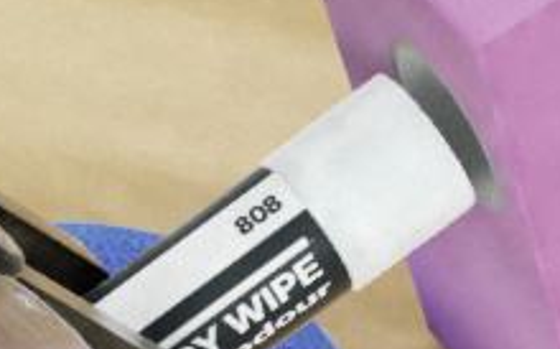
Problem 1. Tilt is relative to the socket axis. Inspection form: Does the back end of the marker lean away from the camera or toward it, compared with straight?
The back end leans 3.3° away from the camera.
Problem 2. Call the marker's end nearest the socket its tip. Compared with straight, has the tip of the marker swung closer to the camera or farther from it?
closer
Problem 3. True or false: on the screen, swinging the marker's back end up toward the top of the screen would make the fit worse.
False
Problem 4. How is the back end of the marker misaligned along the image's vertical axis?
Tilted down
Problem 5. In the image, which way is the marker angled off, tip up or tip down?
Tip up
